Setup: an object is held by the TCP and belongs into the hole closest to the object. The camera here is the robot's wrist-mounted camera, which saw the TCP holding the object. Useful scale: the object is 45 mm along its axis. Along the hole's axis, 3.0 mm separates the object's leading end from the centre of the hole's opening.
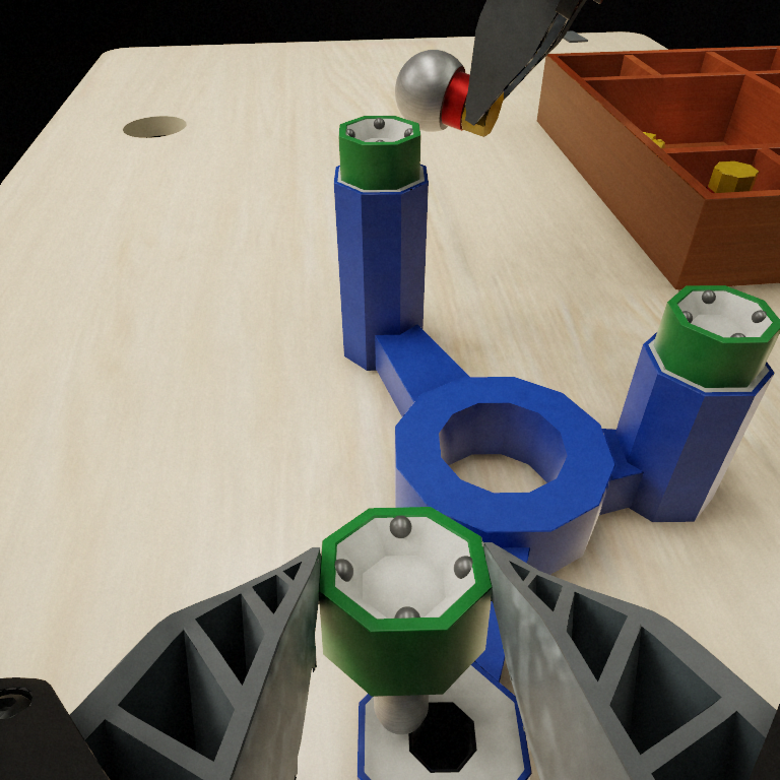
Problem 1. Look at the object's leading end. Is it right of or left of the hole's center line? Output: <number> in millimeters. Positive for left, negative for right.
9

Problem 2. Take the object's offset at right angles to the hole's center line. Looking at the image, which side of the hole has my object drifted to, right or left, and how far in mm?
Left, 9 mm

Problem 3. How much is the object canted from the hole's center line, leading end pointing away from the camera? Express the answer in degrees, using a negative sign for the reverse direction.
-10

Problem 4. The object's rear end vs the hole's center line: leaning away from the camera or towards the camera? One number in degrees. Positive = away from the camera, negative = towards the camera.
10

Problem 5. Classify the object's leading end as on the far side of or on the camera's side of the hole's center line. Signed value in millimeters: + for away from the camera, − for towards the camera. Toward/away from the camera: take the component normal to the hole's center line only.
2

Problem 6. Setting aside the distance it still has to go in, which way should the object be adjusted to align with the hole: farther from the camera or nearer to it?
Nearer
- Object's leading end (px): (401, 713)
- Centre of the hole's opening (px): (441, 736)
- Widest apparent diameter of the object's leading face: 49 px
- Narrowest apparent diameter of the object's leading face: 45 px
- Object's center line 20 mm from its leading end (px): (402, 652)
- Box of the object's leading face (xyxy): [376, 691, 425, 737]
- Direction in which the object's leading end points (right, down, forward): [0.00, 0.86, 0.51]
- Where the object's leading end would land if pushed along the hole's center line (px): (400, 719)
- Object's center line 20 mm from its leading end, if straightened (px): (401, 669)
